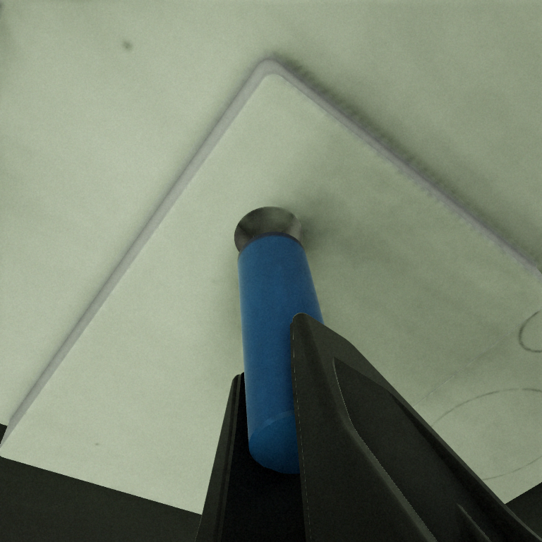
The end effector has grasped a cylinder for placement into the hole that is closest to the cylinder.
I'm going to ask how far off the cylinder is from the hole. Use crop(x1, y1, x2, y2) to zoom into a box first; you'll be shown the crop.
crop(130, 180, 410, 460)
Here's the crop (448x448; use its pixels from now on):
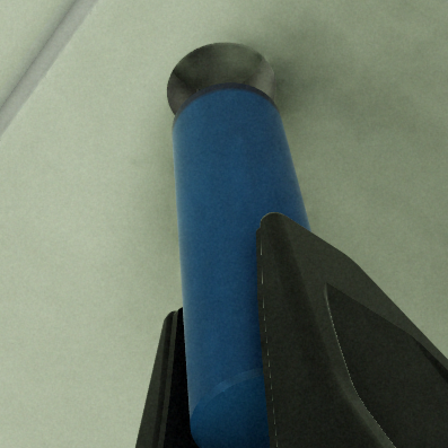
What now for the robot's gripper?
It's lined up and straight, so slide it straight in.
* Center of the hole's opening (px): (221, 91)
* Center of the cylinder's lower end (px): (226, 128)
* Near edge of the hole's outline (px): (214, 43)
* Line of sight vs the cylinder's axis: 34.9°
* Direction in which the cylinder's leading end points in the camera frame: [-0.10, -0.58, 0.81]
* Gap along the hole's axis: 9.3 mm
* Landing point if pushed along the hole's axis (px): (221, 94)
